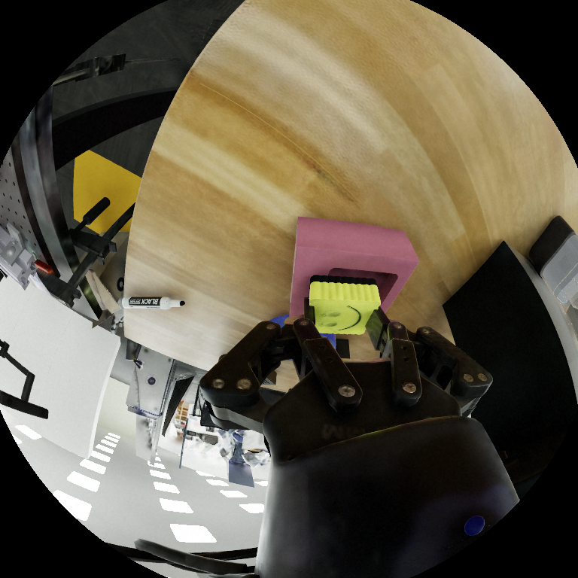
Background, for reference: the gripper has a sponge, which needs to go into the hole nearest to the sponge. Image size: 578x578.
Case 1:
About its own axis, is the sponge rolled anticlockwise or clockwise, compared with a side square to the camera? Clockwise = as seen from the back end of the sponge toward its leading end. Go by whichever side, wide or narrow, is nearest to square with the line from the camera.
Clockwise
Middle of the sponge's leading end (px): (339, 296)
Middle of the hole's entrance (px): (356, 294)
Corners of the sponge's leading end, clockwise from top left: (310, 274), (377, 278), (361, 314), (306, 311)
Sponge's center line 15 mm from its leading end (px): (340, 312)
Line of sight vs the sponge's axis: 54°
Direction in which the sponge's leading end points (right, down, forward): [0.08, -0.78, 0.62]
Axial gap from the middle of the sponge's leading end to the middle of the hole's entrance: 1 mm
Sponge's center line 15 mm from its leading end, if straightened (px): (340, 312)
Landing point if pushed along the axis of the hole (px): (339, 295)
